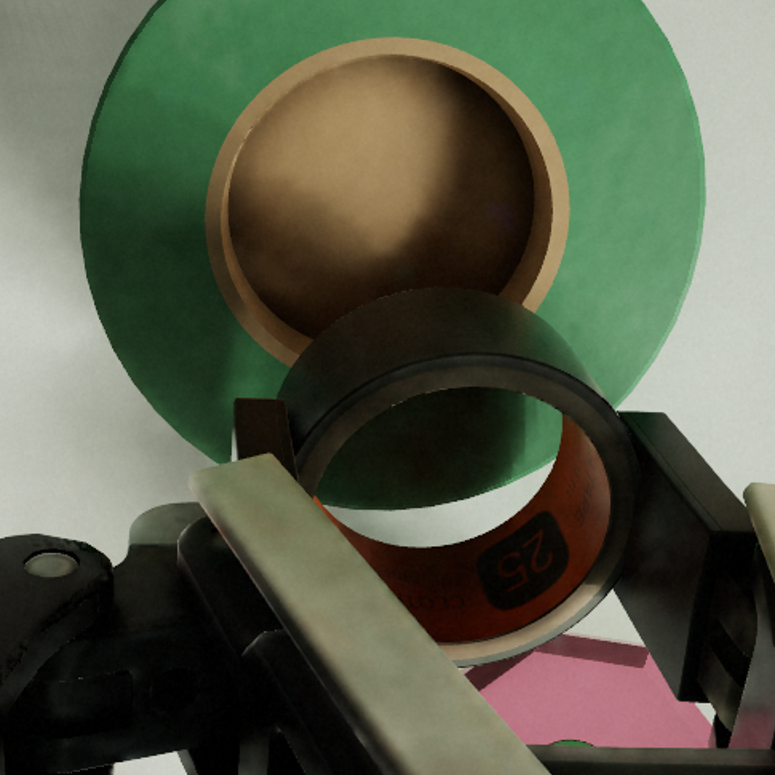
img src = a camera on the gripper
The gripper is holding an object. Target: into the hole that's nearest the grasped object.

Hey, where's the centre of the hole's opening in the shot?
(384,221)

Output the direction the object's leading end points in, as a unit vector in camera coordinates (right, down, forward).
[0.02, -0.42, 0.91]

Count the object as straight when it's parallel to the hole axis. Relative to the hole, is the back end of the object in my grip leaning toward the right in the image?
Yes

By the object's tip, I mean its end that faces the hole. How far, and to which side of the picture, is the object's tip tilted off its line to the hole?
5° to the left

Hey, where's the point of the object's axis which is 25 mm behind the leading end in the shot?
(461,521)

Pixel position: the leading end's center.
(429,436)

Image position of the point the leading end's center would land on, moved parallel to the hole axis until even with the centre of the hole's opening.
(424,418)

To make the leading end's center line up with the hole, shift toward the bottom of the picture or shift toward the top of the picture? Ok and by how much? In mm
up, 29.8 mm

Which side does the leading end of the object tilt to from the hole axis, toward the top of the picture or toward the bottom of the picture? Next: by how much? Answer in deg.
up, 8°

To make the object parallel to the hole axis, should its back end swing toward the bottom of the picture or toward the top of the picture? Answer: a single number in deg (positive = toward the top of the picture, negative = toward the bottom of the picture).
8
